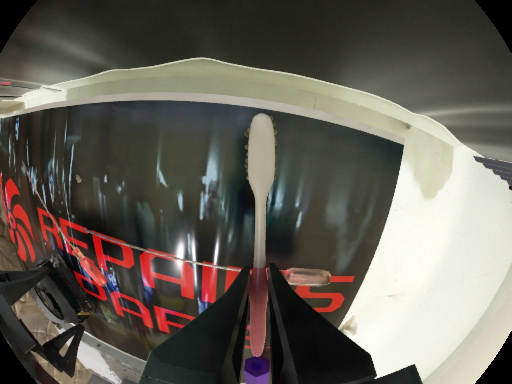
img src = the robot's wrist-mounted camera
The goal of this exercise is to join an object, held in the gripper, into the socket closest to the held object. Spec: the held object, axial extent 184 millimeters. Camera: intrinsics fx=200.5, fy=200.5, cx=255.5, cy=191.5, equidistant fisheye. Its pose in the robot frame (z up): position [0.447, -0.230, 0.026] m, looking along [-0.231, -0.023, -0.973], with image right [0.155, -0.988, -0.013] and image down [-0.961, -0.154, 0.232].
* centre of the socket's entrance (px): (257, 365)
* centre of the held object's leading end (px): (257, 355)
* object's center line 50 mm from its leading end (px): (257, 327)
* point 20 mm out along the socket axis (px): (257, 356)
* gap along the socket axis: 29 mm
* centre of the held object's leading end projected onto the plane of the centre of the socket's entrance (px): (257, 368)
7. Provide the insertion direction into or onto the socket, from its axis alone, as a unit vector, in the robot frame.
[-0.99, -0.16, 0.00]
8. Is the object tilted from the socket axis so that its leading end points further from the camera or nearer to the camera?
further
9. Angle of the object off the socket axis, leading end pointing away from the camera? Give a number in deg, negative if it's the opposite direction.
5
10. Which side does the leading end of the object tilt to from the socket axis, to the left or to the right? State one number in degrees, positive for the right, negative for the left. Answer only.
-1
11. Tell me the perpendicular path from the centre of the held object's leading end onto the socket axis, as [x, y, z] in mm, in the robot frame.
[0.0, -0.1, -3.6]
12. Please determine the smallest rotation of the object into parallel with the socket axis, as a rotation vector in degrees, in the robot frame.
[-1, 4, 1]
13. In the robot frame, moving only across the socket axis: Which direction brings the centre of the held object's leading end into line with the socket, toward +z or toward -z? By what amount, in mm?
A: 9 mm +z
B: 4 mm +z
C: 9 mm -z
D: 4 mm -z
D
